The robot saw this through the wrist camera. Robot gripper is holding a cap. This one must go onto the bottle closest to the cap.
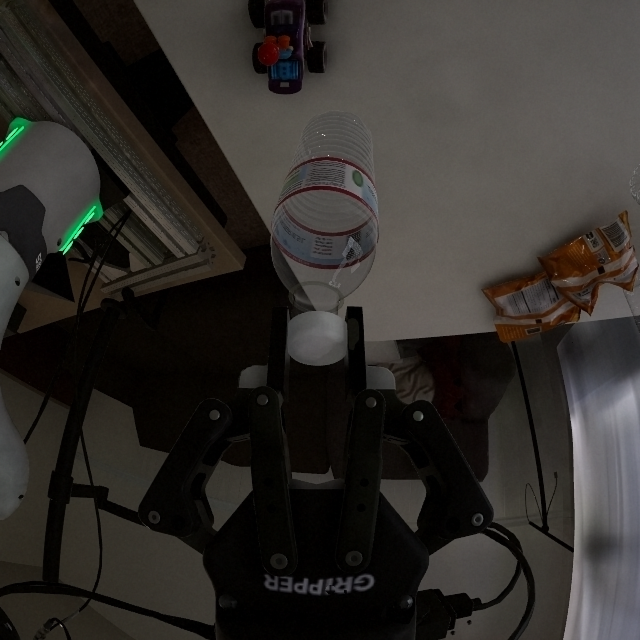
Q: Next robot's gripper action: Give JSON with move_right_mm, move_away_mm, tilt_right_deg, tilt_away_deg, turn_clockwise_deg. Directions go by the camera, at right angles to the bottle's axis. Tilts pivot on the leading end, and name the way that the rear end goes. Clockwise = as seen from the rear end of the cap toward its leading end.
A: {"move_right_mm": -2.5, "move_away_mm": 3.0, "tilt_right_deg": -5, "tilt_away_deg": 7, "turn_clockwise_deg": 0}

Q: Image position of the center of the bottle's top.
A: [313, 316]

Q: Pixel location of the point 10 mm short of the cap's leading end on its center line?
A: [317, 348]

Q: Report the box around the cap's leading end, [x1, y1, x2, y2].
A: [286, 310, 348, 346]

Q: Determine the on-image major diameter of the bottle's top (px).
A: 47 px

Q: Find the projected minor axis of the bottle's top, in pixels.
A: 25 px

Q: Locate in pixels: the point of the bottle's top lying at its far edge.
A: [312, 328]

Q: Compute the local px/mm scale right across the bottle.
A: 2.1

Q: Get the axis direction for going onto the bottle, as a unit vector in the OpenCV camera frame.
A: [0.10, -0.85, 0.52]

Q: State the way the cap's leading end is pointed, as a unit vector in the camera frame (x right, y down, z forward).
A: [0.01, -0.79, 0.61]

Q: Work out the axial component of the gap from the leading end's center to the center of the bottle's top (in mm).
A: 8.8 mm

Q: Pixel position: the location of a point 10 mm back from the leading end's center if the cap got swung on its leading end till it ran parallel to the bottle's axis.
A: [315, 349]

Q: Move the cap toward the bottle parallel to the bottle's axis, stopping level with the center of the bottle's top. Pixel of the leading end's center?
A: [319, 313]

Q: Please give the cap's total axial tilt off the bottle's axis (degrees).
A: 8°
